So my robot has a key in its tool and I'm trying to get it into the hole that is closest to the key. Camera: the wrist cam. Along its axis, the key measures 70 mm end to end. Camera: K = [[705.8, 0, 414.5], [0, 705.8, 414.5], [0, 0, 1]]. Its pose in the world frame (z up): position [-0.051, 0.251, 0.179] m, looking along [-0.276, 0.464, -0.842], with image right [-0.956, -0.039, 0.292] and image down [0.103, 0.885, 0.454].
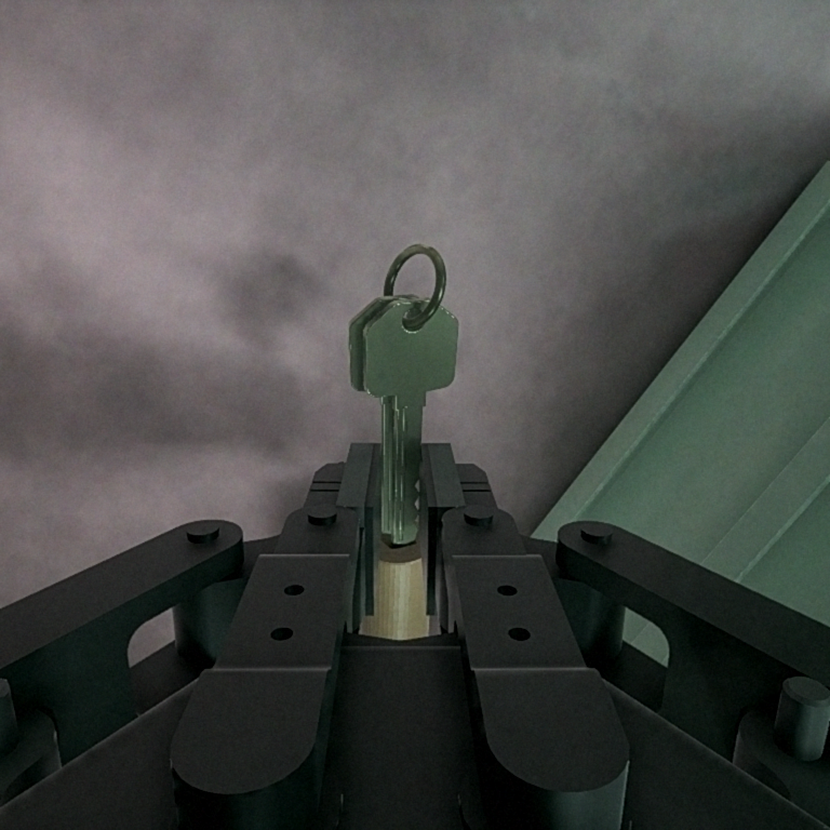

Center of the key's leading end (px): (398, 537)
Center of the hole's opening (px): (396, 539)
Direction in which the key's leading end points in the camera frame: [-0.03, 0.88, 0.47]
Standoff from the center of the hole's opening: 6.9 mm
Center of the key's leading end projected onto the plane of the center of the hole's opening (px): (397, 560)

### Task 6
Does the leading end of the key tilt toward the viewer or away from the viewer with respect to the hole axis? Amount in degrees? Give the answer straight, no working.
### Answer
1 degree away

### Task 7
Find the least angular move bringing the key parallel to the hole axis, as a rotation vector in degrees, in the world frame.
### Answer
[0, 0, -1]

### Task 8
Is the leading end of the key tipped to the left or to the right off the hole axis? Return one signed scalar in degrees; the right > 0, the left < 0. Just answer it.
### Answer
+1

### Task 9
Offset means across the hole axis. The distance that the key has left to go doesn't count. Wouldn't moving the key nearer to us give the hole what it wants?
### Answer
No

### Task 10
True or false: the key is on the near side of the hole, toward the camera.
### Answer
True

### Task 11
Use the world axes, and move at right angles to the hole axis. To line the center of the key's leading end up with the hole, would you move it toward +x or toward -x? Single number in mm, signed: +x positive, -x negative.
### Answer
-2.2
